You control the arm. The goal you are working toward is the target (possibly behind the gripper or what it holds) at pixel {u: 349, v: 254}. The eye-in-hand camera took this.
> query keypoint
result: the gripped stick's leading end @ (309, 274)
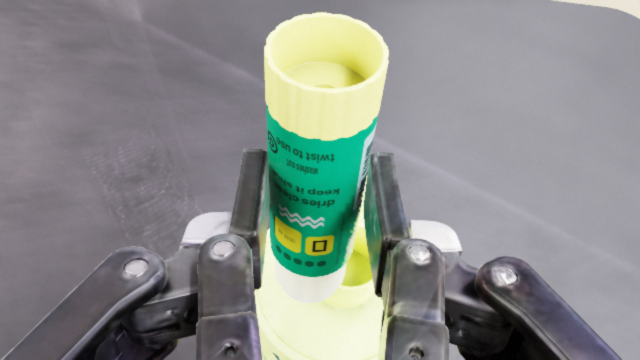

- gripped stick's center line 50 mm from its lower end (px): (315, 197)
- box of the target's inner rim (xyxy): [316, 224, 382, 286]
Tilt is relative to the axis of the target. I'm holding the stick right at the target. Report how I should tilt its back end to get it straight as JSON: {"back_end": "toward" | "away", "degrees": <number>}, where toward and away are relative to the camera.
{"back_end": "toward", "degrees": 10.3}
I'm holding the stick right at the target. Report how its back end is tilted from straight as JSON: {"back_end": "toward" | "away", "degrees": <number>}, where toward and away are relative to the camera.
{"back_end": "away", "degrees": 10.3}
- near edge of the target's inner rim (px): (344, 286)
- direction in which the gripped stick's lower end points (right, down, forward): [-0.05, 0.62, 0.78]
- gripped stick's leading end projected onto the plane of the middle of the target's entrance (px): (308, 283)
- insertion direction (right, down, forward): [-0.05, 0.47, 0.88]
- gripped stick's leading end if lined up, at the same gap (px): (352, 244)
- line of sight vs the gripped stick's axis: 29.2°
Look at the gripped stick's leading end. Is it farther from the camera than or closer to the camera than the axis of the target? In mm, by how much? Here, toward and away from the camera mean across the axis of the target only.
closer, 16 mm
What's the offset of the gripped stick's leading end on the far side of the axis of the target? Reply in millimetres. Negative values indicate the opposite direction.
-16
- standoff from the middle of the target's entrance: 11 mm
